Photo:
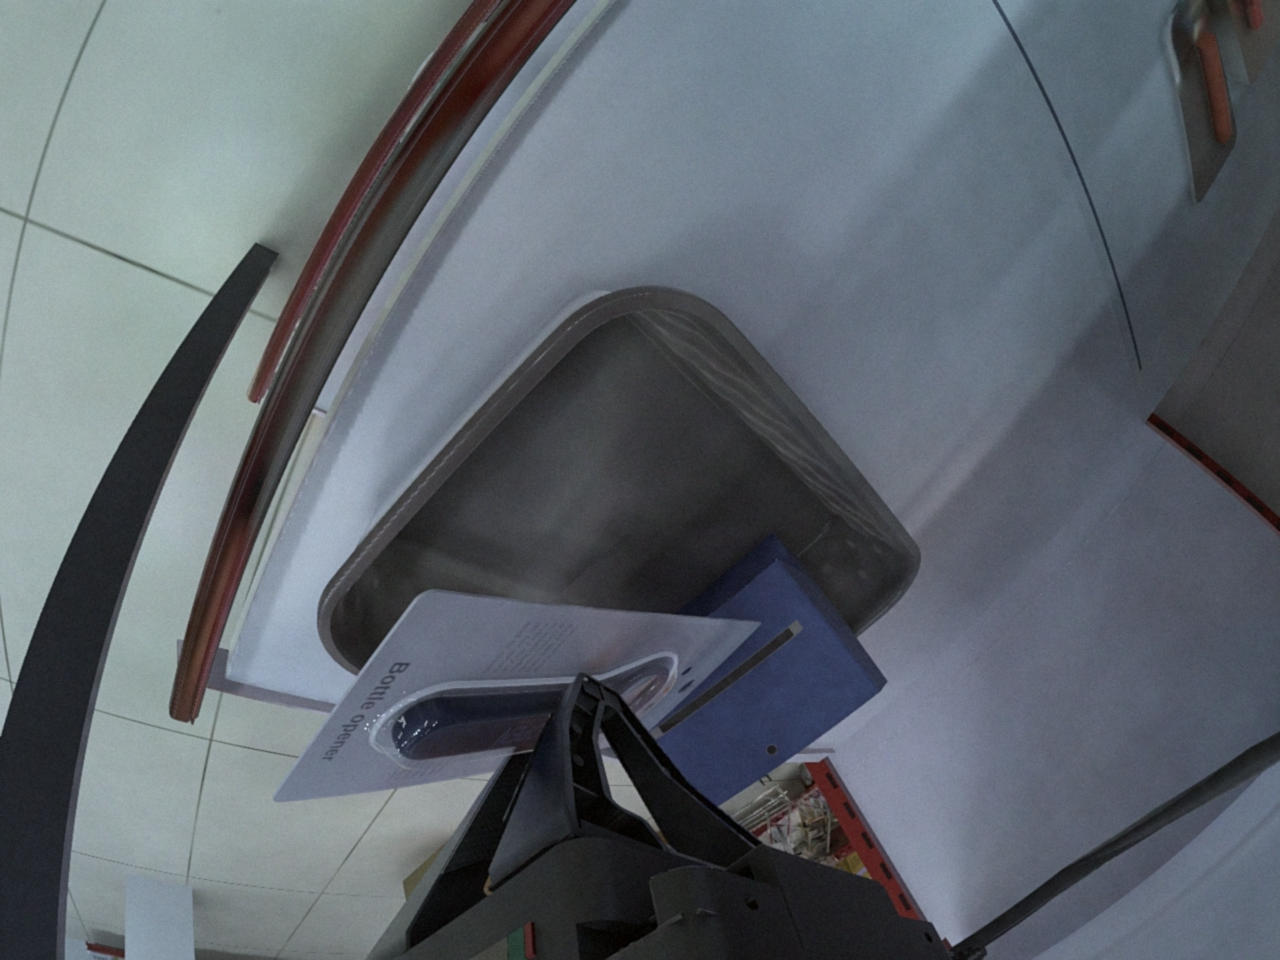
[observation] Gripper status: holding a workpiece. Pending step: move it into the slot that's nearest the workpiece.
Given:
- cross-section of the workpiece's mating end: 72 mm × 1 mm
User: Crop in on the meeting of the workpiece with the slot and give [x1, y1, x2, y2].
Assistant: [370, 310, 1010, 950]
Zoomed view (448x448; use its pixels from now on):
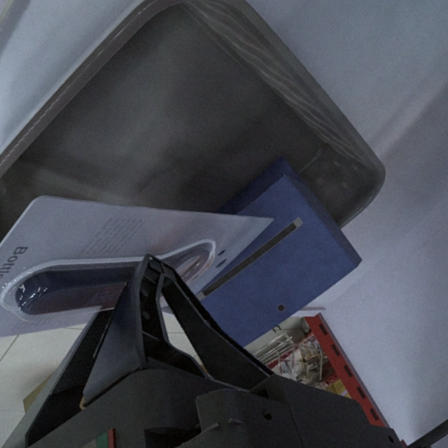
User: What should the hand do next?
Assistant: Swing the workpiece's tail end 4.2° closer to the camera, pivoting on its leading end. Roll it 5.5° clockwise, as seen from its tail end. Move the workpiece 2.0 mm down in the image. Then push it straight in.
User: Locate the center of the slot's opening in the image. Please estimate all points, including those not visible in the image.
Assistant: (248, 261)
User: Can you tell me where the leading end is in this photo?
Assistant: (229, 261)
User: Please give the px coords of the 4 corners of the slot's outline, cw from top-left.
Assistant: (201, 291), (292, 222), (297, 227), (205, 296)
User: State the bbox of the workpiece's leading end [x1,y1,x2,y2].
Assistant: [188, 218, 273, 300]
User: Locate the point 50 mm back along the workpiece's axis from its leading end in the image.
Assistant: (185, 268)
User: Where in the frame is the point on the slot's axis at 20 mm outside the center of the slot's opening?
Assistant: (237, 263)
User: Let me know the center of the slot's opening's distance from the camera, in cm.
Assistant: 28.1 cm
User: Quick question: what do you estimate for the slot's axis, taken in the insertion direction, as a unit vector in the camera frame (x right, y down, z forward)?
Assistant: [0.43, 0.24, 0.87]
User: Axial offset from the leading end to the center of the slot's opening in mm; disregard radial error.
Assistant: 32.0 mm
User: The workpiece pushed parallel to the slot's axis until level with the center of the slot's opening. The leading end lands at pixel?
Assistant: (247, 258)
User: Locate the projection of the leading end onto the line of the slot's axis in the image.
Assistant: (230, 265)
